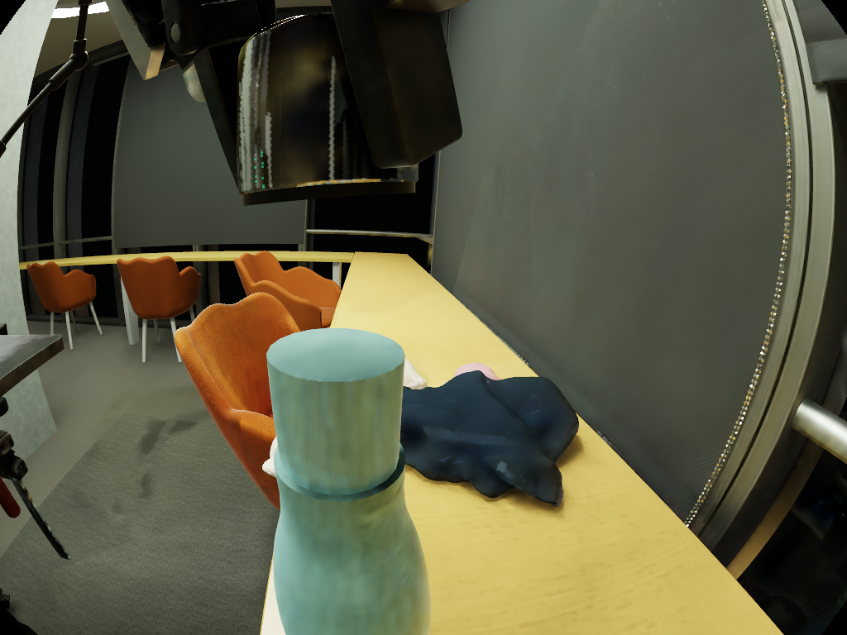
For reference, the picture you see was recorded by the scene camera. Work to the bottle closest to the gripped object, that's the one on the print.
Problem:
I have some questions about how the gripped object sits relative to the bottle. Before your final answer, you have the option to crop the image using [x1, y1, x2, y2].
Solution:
[70, 0, 560, 490]
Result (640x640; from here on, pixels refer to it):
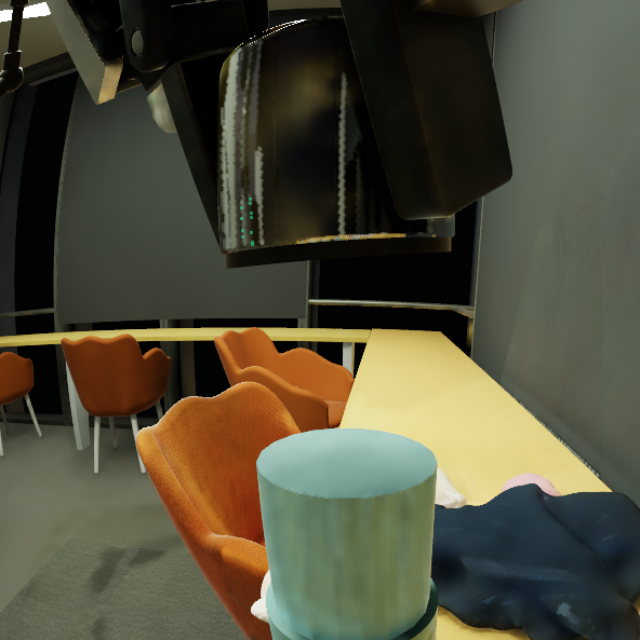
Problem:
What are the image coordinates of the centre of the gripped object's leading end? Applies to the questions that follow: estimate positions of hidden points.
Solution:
[338, 257]
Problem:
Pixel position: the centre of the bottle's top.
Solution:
[347, 455]
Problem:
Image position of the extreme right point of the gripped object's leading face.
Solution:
[448, 253]
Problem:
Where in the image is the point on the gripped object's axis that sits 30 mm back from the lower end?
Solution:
[336, 80]
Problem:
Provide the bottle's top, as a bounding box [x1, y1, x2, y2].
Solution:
[256, 427, 437, 495]
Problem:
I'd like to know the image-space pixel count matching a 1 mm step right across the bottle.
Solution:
5.6
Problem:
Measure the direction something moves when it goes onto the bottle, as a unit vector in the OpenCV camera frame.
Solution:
[-0.07, 0.96, 0.27]
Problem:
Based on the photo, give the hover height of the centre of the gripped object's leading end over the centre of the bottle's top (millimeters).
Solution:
33.8 mm
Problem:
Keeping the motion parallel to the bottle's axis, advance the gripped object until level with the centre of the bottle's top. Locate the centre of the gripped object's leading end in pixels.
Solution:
[334, 457]
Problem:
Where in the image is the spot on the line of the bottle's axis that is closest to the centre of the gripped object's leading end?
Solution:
[352, 258]
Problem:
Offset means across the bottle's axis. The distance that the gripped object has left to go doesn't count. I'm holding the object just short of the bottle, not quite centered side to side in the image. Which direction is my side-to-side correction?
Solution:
Rightward.
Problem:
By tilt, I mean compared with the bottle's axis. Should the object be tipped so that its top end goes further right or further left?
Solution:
right
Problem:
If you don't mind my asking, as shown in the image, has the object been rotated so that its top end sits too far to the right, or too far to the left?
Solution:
Its top end sits 6° too far to the left.
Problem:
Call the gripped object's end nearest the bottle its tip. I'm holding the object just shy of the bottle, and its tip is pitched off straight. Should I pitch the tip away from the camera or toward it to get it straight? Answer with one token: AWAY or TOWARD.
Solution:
TOWARD
